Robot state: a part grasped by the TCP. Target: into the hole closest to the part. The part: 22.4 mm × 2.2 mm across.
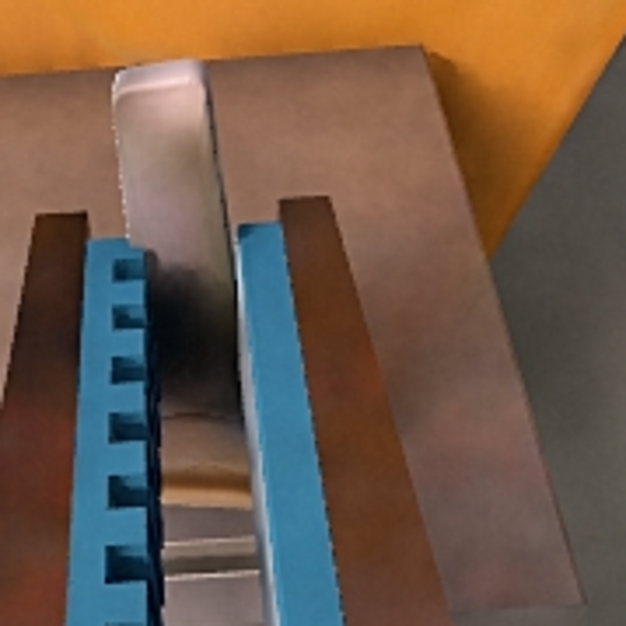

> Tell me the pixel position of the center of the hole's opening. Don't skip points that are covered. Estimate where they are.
(215, 557)
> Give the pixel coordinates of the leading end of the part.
(212, 499)
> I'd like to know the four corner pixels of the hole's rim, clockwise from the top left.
(100, 550), (329, 535), (333, 565), (100, 580)
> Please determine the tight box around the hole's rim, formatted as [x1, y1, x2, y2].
[100, 535, 333, 580]
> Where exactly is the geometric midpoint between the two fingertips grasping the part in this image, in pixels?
(188, 298)
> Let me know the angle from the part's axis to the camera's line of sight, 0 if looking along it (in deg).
22
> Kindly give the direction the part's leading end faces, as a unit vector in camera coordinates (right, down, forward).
[0.05, 0.63, 0.77]
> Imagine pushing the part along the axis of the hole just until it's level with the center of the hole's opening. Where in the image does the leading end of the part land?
(213, 506)
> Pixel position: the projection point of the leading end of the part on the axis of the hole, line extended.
(214, 551)
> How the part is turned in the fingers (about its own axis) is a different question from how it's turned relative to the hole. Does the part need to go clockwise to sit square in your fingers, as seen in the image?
No
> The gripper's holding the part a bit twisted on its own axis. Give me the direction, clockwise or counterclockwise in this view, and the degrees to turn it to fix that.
Counterclockwise, 6°
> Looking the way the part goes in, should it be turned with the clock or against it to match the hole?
Against it
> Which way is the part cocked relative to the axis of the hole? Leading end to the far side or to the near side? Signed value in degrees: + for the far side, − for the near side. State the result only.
1
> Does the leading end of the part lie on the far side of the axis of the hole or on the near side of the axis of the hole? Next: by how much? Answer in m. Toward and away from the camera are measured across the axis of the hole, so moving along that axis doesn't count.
0.0053 m to the far side
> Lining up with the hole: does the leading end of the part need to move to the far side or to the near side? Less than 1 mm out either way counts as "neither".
Near side
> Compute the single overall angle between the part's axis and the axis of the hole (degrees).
1
